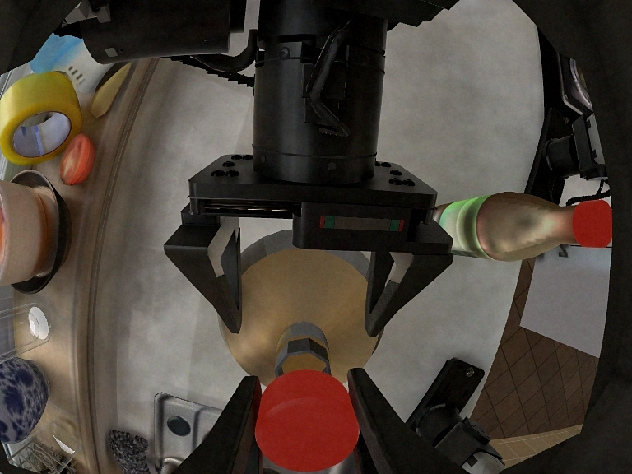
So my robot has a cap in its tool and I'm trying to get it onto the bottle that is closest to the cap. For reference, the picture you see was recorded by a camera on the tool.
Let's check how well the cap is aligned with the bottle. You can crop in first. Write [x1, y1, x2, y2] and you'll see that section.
[240, 314, 400, 474]
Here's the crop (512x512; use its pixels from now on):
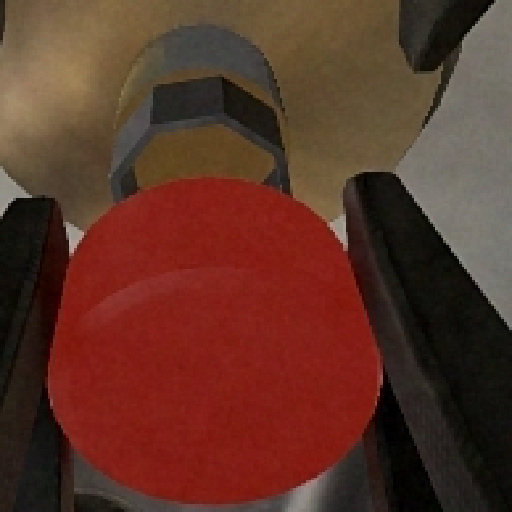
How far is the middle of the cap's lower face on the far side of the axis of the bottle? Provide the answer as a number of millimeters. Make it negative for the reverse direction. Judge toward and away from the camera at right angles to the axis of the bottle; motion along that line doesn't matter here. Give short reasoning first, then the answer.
Leading end at (209, 292), bottle at (203, 198)
Gap along the axis ≈ 29.3 mm
Pushed straight on, it lands at (204, 182)
Its miss has a component of 15.6 px nearer to the camera
Scale that way ≈ 6.23 px/mm
Offset = 15.6 / 6.23 = 2.5 mm
Answer: -2.5
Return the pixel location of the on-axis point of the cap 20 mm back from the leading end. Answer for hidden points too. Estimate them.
(216, 401)
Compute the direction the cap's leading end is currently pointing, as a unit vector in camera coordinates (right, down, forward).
[-0.06, -0.01, 1.00]
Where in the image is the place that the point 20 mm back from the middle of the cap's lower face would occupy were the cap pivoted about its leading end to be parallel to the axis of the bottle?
(214, 400)
